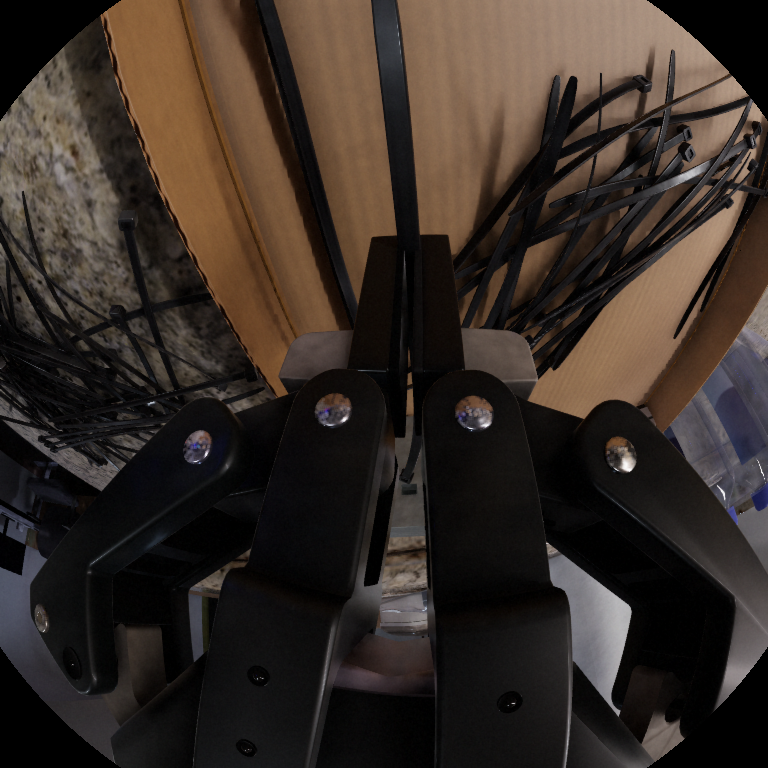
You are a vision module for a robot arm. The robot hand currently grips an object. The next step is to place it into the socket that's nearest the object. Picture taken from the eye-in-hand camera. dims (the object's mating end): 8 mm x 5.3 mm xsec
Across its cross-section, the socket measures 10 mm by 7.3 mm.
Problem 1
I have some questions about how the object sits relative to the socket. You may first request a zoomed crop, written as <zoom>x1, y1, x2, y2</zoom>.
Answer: <zoom>360, 440, 460, 540</zoom>
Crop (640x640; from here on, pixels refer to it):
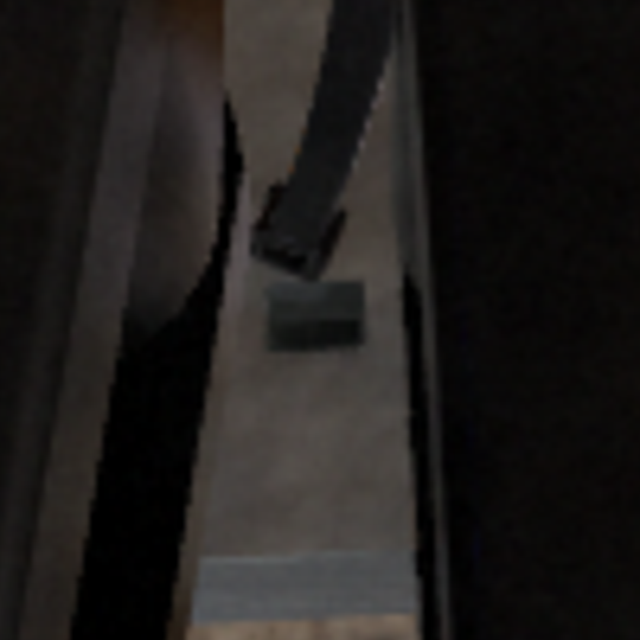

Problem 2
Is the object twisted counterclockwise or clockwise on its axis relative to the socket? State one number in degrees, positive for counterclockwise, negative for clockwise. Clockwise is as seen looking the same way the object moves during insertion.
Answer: -26

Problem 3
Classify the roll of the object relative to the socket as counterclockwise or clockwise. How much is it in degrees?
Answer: Clockwise, 26 deg

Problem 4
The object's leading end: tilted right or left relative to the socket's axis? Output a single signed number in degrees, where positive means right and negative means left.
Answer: 0

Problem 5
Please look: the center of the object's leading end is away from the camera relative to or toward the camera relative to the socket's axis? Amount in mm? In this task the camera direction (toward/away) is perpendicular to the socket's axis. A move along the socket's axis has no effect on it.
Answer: Toward, 2.4 mm

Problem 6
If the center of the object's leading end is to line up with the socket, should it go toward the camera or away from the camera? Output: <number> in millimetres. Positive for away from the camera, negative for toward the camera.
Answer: 2.4

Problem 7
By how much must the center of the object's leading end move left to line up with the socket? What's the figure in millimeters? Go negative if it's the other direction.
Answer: -1.9
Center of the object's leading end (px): [293, 249]
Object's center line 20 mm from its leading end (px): [291, 158]
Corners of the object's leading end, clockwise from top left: [268, 210], [343, 239], [320, 289], [244, 259]
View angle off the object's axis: 21 deg
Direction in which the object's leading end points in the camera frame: [0.07, 0.62, 0.78]
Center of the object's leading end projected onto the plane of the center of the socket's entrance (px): [295, 338]
